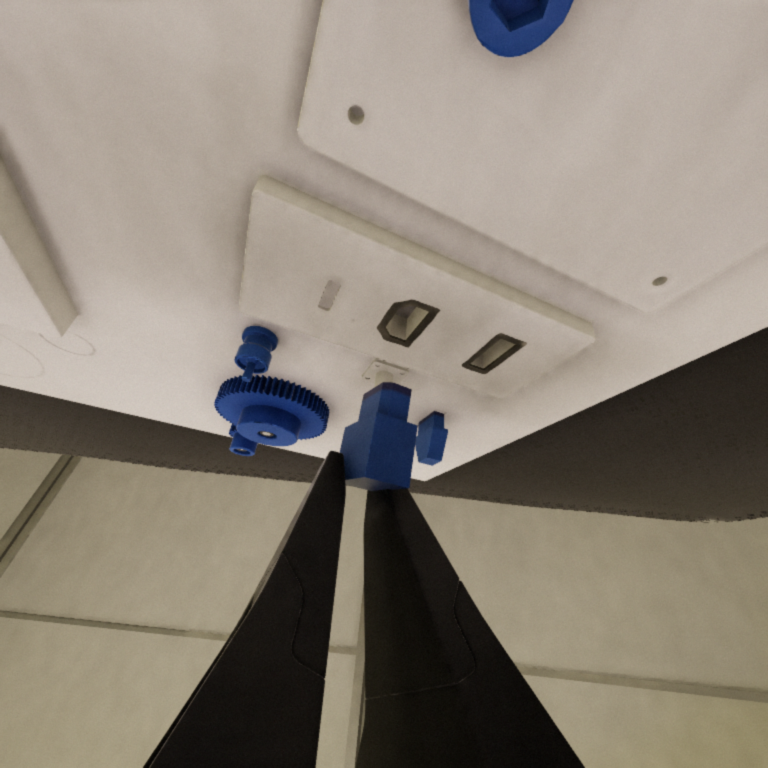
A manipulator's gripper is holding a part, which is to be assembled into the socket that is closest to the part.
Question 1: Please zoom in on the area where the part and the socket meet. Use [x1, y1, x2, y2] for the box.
[210, 200, 560, 550]
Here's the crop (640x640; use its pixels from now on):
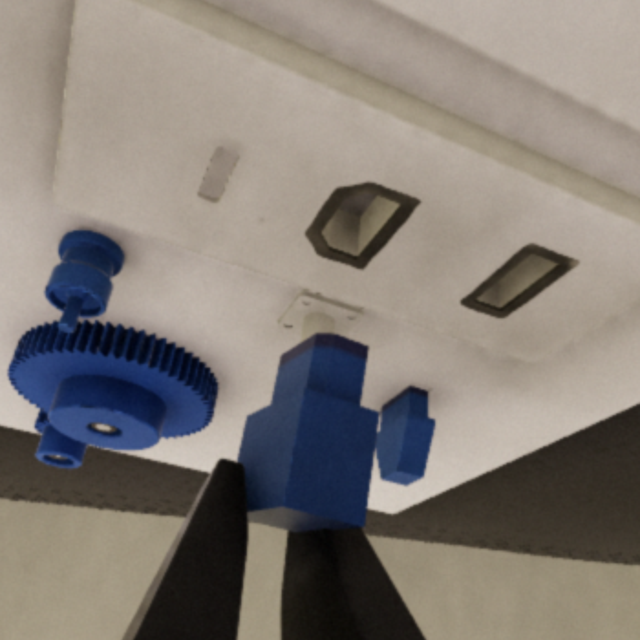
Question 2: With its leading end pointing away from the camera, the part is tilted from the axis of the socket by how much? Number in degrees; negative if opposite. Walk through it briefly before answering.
Leading end at (319, 352)
20 mm back along its center line: (297, 479)
If it were straight, that would be at (307, 475)
The difference has a component of 6.2 px away from the camera
At about 2.32 px/mm, that's 6.2 / 2.32 = 2.7 mm
Its tail end leans asin(2.7 / 20) = 8° that way, so its leading end points towards the camera
So: -8
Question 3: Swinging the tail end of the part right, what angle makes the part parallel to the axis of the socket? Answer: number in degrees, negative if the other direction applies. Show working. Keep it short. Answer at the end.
Leading end at (319, 352)
20 mm back along its center line: (297, 479)
If it were straight, that would be at (307, 475)
The difference has a component of 10.0 px left
At about 7.02 px/mm, that's 10.0 / 7.02 = 1.4 mm
Its tail end leans asin(1.4 / 20) = 4° that way, so its leading end points right
So: 4
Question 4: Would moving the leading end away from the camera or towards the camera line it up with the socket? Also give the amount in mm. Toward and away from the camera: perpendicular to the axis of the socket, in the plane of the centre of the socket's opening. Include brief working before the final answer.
Leading end at (319, 352), socket at (356, 225)
Gap along the axis ≈ 32.1 mm
Pushed straight in, it lands at (335, 200)
Its miss has a component of 23.2 px towards the camera
Scale that way ≈ 3.67 px/mm
Offset = 23.2 / 3.67 = 6.3 mm
So: away, 6.3 mm
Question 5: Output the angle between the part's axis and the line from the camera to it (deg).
68°
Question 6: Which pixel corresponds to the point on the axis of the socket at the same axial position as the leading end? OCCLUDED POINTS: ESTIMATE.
(344, 374)
